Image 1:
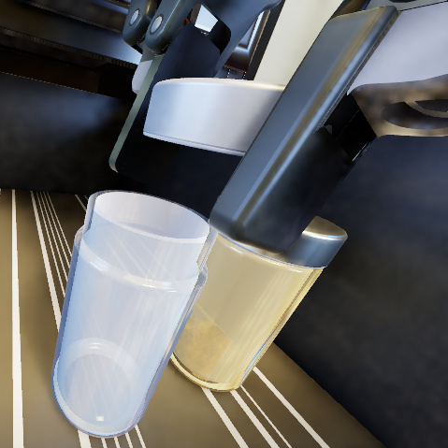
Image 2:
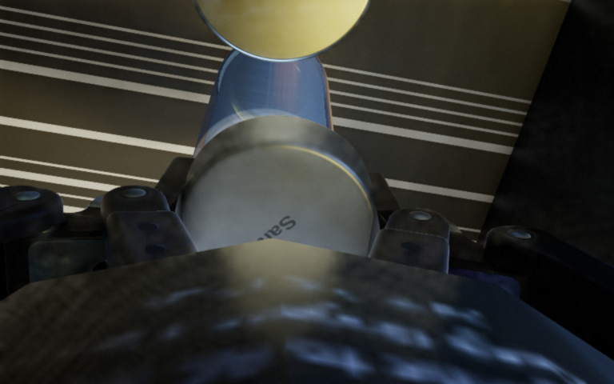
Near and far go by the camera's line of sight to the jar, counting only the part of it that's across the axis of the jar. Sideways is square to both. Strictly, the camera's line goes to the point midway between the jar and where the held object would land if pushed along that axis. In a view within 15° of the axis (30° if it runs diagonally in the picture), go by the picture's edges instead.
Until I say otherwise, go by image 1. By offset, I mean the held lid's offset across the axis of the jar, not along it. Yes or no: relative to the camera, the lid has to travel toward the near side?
Yes
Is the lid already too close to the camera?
No
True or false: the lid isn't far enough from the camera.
False
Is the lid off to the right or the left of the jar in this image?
The right
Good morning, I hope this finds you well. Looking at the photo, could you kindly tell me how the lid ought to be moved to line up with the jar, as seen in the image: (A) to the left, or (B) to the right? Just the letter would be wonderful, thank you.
A
